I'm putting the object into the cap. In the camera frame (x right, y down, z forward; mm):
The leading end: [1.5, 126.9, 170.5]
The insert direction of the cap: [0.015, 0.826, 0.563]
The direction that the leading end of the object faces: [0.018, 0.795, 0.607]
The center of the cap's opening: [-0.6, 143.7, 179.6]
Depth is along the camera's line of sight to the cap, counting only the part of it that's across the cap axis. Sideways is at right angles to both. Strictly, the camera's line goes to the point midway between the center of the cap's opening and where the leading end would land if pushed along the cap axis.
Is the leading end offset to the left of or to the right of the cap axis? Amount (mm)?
2 mm right
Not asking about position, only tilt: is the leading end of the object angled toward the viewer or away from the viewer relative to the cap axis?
away
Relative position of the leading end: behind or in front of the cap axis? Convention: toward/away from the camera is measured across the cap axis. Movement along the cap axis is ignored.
behind
